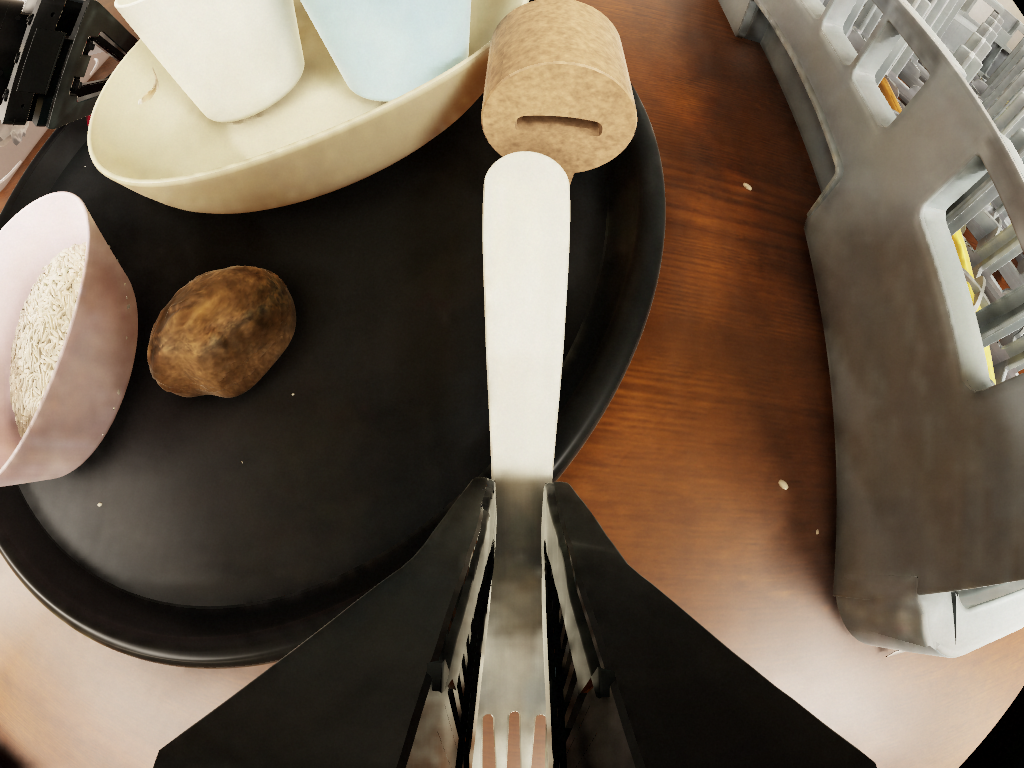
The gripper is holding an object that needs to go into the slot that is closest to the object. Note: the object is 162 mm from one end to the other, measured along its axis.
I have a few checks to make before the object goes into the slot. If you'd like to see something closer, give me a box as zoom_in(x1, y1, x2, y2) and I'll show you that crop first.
zoom_in(340, 20, 690, 370)
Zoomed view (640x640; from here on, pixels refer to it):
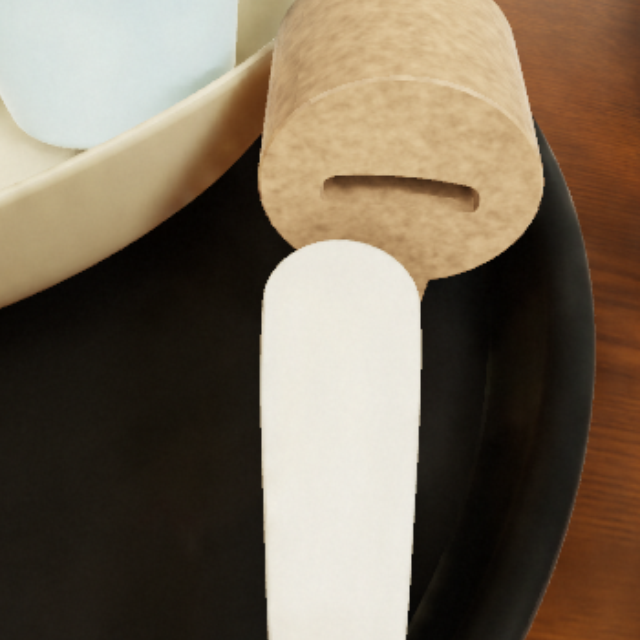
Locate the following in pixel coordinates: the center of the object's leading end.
(342, 243)
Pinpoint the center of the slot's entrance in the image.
(401, 191)
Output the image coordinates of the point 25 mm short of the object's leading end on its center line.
(340, 386)
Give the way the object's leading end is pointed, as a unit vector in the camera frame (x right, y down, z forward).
[0.03, -0.98, 0.19]
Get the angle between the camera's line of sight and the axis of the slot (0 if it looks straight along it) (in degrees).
42
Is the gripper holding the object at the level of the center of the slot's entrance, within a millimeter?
No
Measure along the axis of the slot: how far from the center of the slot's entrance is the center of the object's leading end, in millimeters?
7 mm
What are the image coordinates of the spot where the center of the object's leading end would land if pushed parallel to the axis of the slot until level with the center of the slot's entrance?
(343, 214)
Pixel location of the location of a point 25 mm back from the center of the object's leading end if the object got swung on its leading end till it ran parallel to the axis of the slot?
(339, 375)
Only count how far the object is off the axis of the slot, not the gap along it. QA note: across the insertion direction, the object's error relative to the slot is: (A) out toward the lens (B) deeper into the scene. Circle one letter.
B
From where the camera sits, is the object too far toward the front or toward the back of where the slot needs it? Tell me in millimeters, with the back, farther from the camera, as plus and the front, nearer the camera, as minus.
+5 mm
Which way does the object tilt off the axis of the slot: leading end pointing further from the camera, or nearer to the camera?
Nearer
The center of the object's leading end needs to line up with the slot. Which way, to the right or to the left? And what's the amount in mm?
9 mm right
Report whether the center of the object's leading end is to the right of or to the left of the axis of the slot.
Left
